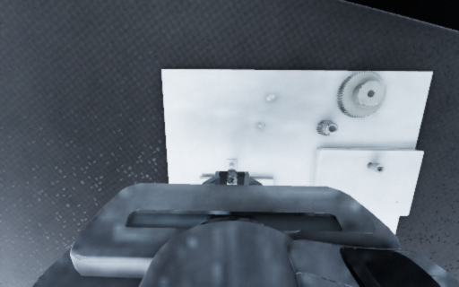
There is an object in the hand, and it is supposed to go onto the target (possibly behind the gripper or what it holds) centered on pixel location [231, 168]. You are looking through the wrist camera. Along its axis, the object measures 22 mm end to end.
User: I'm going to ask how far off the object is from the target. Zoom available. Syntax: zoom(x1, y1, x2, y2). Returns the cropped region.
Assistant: zoom(190, 110, 290, 210)
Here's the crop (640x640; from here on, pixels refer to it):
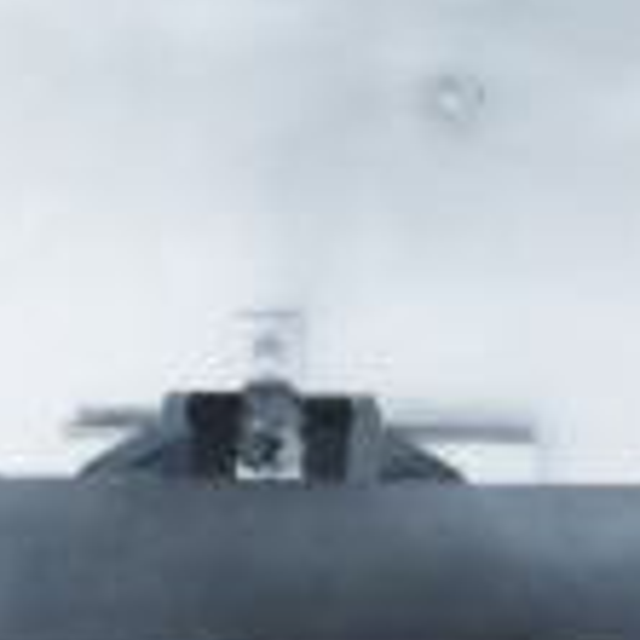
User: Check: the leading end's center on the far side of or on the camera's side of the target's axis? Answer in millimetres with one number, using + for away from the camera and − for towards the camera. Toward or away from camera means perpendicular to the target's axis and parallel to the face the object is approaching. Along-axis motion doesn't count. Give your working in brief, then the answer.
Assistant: Leading end at (269, 404), target at (267, 372)
Gap along the axis ≈ 19.3 mm
Pushed straight on, it lands at (268, 373)
Its miss has a component of 0.5 px away from the camera
Scale that way ≈ 4.19 px/mm
Offset = 0.5 / 4.19 = 0.1 mm
So: 0.1
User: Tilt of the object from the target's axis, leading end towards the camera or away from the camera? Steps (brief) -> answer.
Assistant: Leading end at (269, 404)
20 mm back along its center line: (269, 468)
If it were straight, that would be at (271, 444)
The difference has a component of 25.6 px away from the camera
At about 4.97 px/mm, that's 25.6 / 4.97 = 5.2 mm
Its back end leans asin(5.2 / 20) = 15° that way, so its leading end points towards the camera
So: Towards
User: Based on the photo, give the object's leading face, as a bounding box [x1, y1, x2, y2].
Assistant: [234, 375, 305, 433]
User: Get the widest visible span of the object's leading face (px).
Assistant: 71
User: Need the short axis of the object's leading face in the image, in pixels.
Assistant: 58
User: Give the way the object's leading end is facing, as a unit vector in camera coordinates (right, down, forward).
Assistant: [0.02, -0.43, 0.90]
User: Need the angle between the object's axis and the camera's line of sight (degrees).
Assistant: 36
